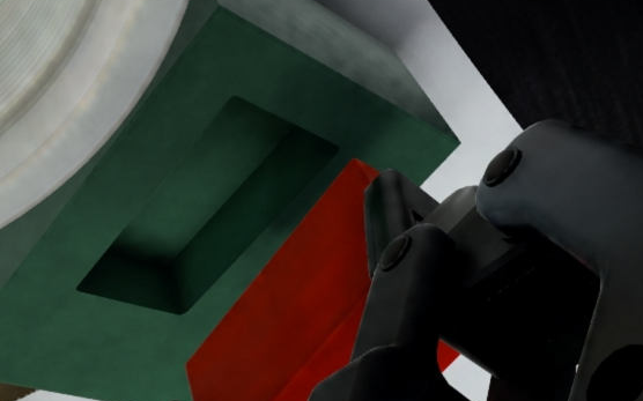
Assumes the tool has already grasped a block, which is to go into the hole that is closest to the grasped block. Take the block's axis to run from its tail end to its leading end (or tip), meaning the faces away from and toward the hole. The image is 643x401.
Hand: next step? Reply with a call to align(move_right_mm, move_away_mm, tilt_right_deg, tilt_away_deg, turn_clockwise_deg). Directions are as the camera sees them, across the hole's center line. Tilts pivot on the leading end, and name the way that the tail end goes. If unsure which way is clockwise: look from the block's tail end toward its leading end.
align(-15.8, 1.0, 1, 8, 0)
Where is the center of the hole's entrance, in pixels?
[208, 219]
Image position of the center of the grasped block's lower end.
[317, 287]
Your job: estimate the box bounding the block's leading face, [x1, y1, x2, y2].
[183, 158, 448, 387]
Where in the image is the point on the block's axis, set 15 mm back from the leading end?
[339, 336]
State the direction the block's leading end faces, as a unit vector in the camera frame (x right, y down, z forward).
[-0.30, -0.57, 0.77]
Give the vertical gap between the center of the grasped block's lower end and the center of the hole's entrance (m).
0.0314
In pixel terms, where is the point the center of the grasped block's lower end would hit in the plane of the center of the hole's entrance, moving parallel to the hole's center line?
[270, 188]
